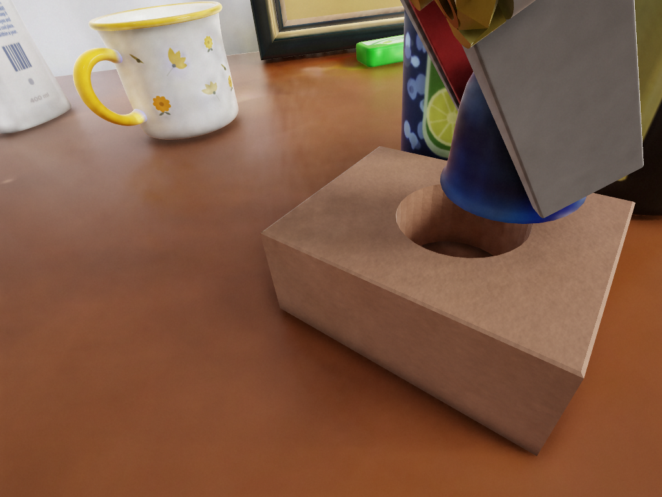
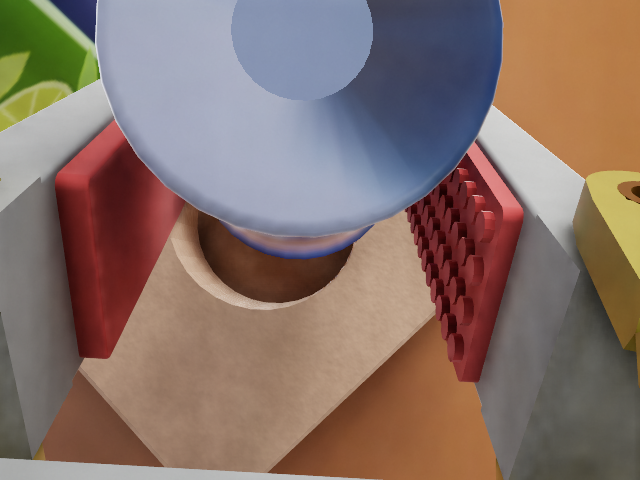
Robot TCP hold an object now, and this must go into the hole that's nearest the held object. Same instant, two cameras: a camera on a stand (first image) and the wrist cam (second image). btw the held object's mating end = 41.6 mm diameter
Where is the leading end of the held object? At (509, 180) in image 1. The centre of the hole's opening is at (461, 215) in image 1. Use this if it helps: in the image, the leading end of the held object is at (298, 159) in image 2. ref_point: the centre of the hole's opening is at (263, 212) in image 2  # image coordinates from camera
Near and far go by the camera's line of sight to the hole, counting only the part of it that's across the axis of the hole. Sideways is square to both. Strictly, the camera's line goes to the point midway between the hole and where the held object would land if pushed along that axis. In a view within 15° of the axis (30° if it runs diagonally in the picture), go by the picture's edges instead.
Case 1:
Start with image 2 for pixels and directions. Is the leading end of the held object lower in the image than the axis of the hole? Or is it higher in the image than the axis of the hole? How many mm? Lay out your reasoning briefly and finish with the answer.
Leading end at (298, 159), hole at (263, 212)
Gap along the axis ≈ 17.6 mm
Pushed straight in, it lands at (303, 173)
Its miss has a component of 38.7 px toward the top of the picture
Scale that way ≈ 4.17 px/mm
Offset = 38.7 / 4.17 = 9.3 mm
Final answer: Higher, 9.3 mm

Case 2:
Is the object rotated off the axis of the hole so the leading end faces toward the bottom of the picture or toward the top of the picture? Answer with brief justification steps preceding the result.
Leading end at (298, 159)
50 mm back along its center line: (300, 97)
If it were straight, that would be at (273, 80)
The difference has a component of 17.1 px toward the bottom of the picture
At about 8.03 px/mm, that's 17.1 / 8.03 = 2.1 mm
Its rear end leans asin(2.1 / 50) = 2° that way, so its leading end points toward the top of the picture
Final answer: Up

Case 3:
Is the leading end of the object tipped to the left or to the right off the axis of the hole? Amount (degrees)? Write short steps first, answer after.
Leading end at (298, 159)
50 mm back along its center line: (300, 97)
If it were straight, that would be at (273, 80)
The difference has a component of 27.3 px to the right
At about 8.15 px/mm, that's 27.3 / 8.15 = 3.3 mm
Its rear end leans asin(3.3 / 50) = 4° that way, so its leading end points to the left
Final answer: Left, 4°

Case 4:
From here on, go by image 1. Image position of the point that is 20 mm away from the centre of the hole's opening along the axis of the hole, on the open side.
(468, 164)

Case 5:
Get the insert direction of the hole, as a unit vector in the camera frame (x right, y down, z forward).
[0.09, 0.77, 0.63]

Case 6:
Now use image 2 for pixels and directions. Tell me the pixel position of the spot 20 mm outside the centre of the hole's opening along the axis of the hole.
(251, 202)

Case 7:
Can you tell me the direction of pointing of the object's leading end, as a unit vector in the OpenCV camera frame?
[-0.04, 0.01, 1.00]

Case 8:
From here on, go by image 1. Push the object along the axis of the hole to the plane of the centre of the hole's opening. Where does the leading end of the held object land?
(498, 226)
